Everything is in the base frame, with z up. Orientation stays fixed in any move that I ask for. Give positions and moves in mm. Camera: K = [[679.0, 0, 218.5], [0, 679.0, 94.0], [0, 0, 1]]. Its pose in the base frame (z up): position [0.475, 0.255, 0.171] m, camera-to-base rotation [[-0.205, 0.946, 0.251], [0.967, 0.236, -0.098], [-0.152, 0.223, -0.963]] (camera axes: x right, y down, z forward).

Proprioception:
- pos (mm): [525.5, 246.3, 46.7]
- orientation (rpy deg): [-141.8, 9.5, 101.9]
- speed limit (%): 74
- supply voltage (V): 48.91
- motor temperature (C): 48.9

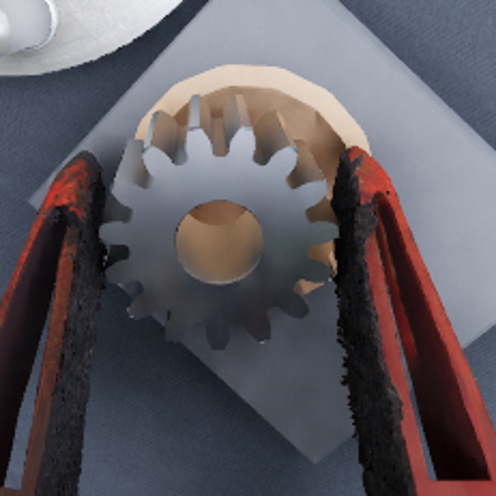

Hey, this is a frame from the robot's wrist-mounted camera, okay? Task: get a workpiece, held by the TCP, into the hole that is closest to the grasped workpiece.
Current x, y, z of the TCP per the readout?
[525.5, 246.3, 46.7]
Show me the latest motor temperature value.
48.9 C
